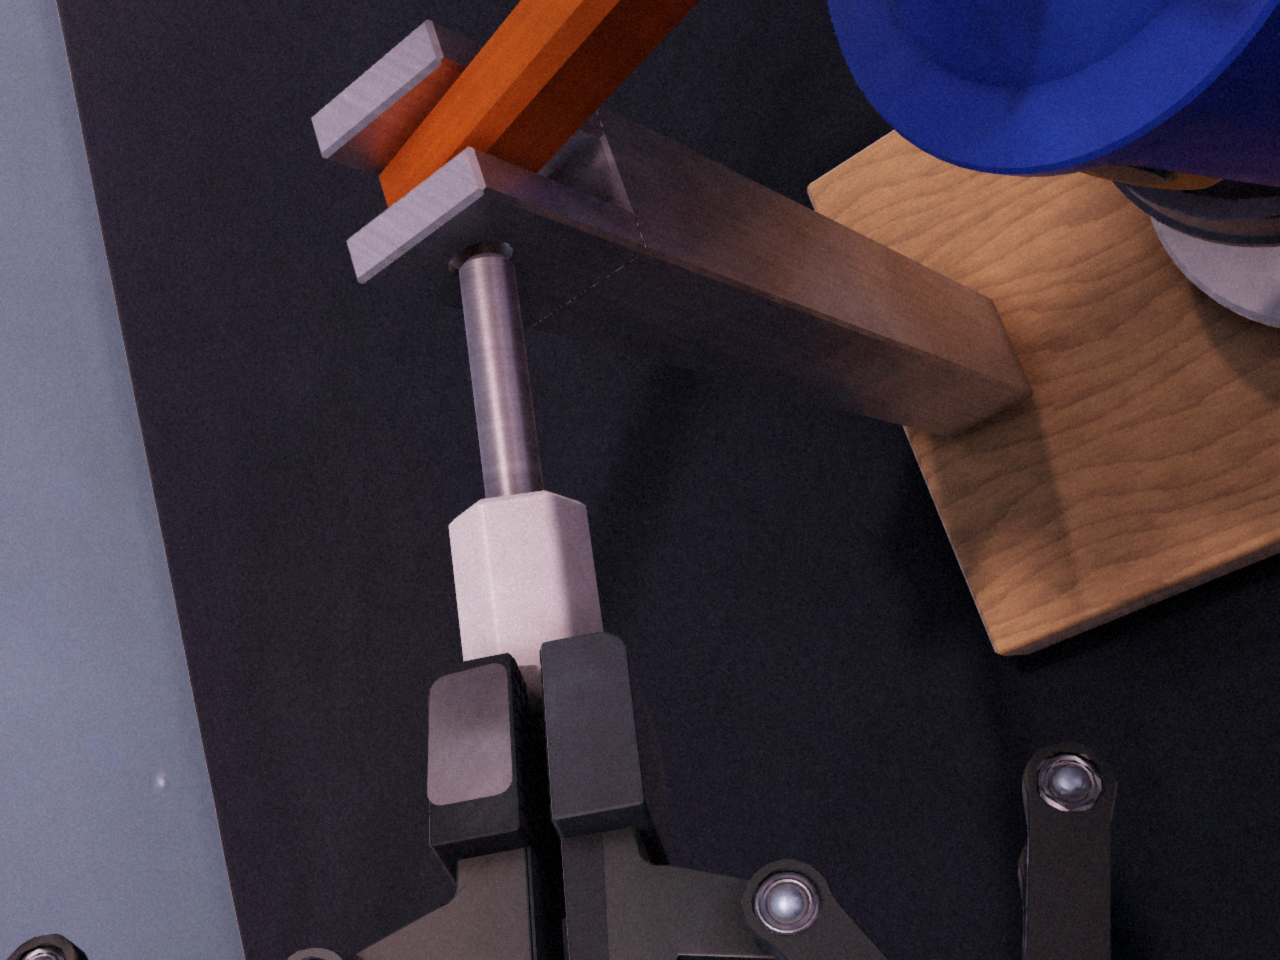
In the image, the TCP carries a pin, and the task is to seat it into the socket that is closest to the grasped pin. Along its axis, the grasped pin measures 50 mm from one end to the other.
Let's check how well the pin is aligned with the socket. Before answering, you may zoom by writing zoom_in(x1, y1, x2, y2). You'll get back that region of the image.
zoom_in(270, 160, 710, 600)
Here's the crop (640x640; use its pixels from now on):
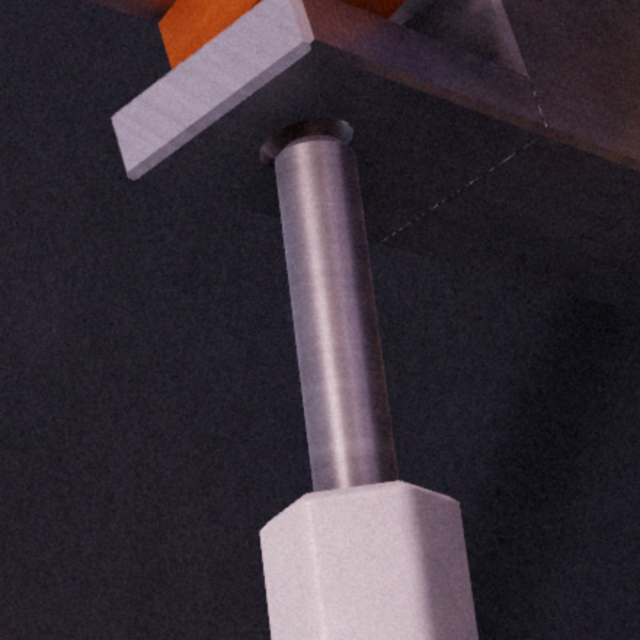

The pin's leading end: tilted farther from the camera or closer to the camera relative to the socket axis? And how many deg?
closer, 1 degree

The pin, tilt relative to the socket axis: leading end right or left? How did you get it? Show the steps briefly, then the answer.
Leading end at (313, 148)
30 mm back along its center line: (362, 536)
If it were straight, that would be at (430, 518)
The difference has a component of 70.0 px left
At about 14.37 px/mm, that's 70.0 / 14.37 = 4.9 mm
Its back end leans asin(4.9 / 30) = 9° that way, so its leading end points right
So: right

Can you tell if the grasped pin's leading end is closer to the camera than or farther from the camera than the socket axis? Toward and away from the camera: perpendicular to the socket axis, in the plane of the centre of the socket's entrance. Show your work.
Leading end at (313, 148), socket at (305, 142)
Gap along the axis ≈ 3.6 mm
Pushed straight in, it lands at (300, 106)
Its miss has a component of 35.5 px closer to the camera
Scale that way ≈ 6.34 px/mm
Offset = 35.5 / 6.34 = 5.6 mm
So: closer

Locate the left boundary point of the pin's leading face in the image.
(273, 153)

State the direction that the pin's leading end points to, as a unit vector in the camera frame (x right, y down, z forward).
[-0.14, -0.95, 0.29]
